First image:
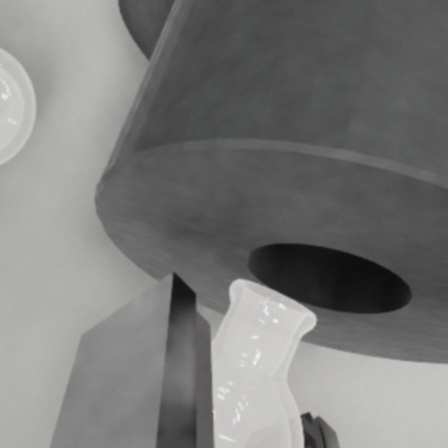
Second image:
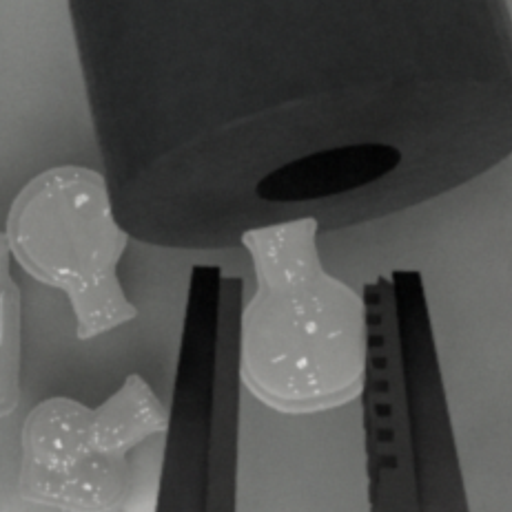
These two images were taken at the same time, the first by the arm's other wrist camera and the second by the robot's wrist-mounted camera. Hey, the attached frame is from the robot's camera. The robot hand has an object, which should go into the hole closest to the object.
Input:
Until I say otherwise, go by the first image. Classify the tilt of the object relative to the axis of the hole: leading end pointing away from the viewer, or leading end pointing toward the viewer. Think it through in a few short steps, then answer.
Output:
If it were straight, the object would be seen about 72° from end-on
It's seen about 83° from end-on
Its tail end leans 83 - 72 = 11° away from the viewer, so its leading end points toward the viewer
Answer: toward
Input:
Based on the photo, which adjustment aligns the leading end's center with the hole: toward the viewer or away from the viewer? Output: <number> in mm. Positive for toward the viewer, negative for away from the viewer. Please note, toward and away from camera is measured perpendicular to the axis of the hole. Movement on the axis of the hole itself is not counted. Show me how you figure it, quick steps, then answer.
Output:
The first image: leading end at [276, 296], hole at [326, 281]
The second image: leading end at [277, 224], hole at [328, 174]
Let g be the gap along the axis, d the offset away from the first image's camera, and s the offset to the right in the first image
s ≈ -5.2 mm
In the first image it looks 2.8 mm out along the axis: 0.94 g + 0.35 d + 0.01 s = 2.8
In the second image it looks -8.2 mm across the axis (right is positive): 0.59 d + 0.81 s = -8.2
Solving: g = 5.6 mm, d = -6.8 mm
Answer: -6.8
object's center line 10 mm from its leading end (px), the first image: [237, 385]
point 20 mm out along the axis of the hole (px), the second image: [368, 317]
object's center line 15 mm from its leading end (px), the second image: [304, 337]
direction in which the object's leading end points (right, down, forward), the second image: [-0.23, -0.97, 0.12]
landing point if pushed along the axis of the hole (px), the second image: [267, 184]
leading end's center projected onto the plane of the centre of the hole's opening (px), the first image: [288, 249]
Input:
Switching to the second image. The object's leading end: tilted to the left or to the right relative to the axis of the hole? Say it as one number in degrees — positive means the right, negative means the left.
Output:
1
